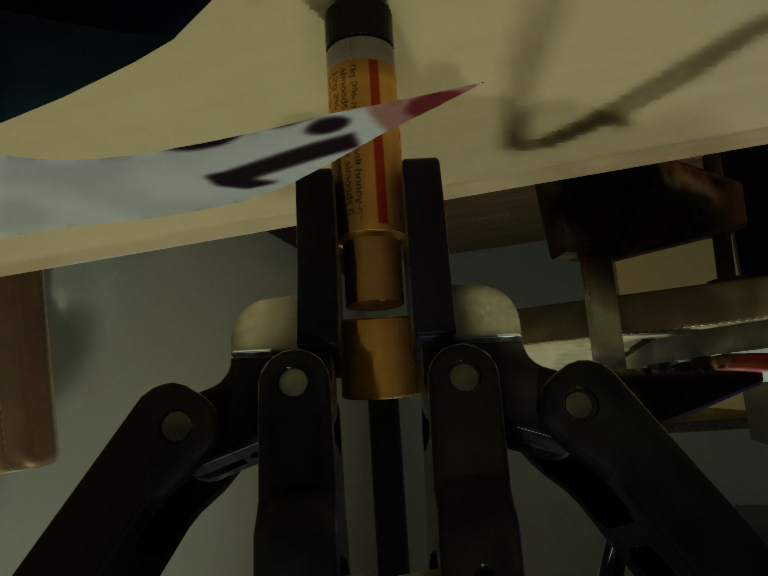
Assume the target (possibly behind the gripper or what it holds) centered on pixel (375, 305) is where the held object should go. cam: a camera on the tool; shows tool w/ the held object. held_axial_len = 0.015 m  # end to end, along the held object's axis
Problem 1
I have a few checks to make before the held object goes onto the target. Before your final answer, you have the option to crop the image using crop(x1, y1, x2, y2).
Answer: crop(310, 290, 470, 450)
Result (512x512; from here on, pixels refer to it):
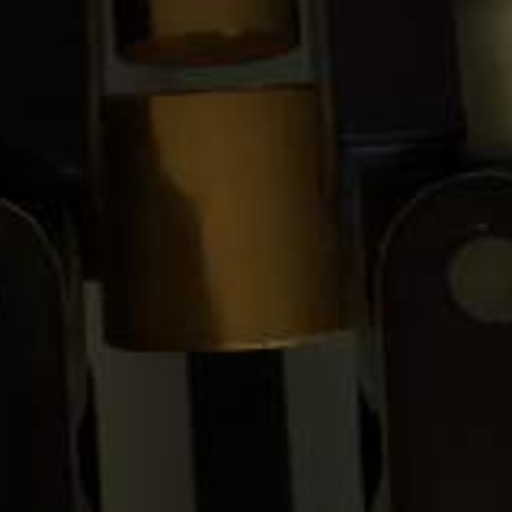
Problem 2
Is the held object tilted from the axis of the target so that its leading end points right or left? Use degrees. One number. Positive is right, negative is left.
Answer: +0.1
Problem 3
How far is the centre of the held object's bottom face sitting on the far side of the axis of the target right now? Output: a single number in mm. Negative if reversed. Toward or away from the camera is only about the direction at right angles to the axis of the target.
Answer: -0.2
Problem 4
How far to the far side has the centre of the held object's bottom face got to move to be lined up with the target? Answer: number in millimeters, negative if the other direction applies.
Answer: +0.2
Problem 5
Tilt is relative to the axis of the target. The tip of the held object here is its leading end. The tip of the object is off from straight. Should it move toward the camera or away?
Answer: away
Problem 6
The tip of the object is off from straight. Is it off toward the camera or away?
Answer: toward
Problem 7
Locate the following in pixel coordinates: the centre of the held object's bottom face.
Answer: (213, 89)
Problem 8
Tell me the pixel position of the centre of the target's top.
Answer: (208, 50)
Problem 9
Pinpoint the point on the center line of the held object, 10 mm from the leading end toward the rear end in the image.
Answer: (222, 251)
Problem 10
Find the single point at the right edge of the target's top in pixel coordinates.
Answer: (302, 44)
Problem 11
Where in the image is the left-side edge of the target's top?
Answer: (114, 55)
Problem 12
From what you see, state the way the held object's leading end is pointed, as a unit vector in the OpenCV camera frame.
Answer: [-0.06, -1.00, 0.06]
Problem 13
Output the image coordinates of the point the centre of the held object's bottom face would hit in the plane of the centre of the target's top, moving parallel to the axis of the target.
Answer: (210, 49)
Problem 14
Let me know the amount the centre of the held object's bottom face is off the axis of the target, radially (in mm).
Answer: 0.3 mm
